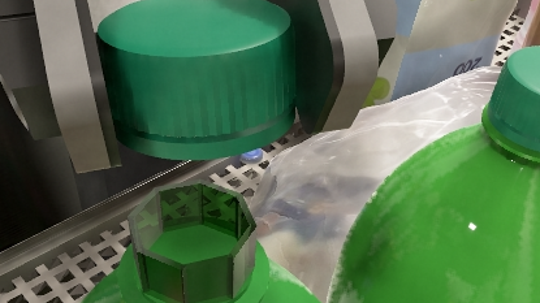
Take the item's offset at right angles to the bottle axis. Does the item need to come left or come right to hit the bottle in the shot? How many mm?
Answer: Left, 2.9 mm

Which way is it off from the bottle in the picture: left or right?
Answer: Right

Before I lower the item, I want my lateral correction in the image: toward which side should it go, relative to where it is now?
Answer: The left.

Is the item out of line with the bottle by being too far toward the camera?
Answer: Yes

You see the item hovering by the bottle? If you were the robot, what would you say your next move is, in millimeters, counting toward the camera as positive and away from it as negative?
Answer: -1.0 mm

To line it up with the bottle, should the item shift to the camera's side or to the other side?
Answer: the other side

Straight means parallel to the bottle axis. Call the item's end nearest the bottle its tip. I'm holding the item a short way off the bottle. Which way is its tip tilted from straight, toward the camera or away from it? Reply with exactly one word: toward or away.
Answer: toward

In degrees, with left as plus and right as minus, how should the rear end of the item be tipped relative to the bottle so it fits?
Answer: -2.9°

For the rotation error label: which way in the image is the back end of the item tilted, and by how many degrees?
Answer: Left, 2.9°

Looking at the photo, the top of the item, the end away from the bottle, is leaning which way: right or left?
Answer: left
